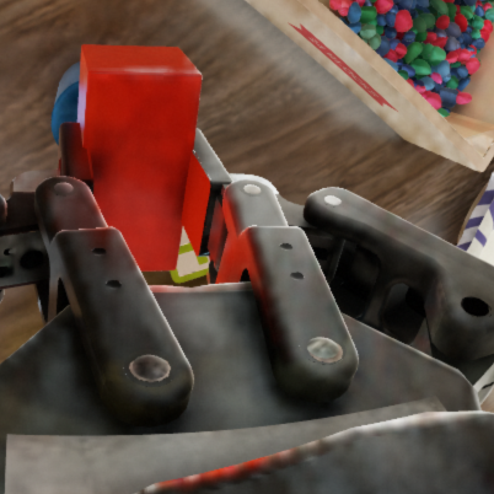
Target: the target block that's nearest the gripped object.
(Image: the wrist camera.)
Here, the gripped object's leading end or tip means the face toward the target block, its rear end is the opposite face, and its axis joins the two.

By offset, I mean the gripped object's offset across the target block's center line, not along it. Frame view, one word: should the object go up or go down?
up

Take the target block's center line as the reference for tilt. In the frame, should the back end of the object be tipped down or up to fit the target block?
up

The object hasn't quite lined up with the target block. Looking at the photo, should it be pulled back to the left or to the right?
It should be pulled back to the left.

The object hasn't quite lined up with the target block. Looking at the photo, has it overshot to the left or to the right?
It has overshot to the right.

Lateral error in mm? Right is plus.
8.1 mm

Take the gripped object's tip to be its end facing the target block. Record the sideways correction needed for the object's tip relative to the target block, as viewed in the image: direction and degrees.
Right, 4°
